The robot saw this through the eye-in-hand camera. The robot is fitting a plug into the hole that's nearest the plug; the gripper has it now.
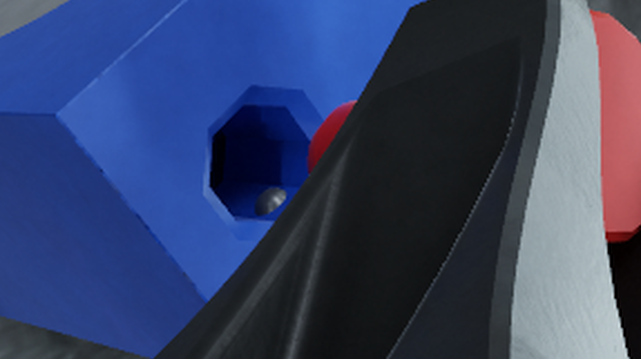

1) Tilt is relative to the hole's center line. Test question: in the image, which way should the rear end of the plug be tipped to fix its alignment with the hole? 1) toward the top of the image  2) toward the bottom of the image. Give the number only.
2
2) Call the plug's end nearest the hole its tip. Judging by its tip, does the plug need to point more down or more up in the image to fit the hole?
up
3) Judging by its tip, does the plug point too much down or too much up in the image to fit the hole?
down
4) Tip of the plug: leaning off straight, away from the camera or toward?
Toward
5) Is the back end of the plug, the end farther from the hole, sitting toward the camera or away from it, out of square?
Away from it
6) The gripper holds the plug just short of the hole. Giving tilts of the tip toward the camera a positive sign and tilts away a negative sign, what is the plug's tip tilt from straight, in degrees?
+5°
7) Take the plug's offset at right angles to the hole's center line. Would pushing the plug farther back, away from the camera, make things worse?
No
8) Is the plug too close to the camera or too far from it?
Too close
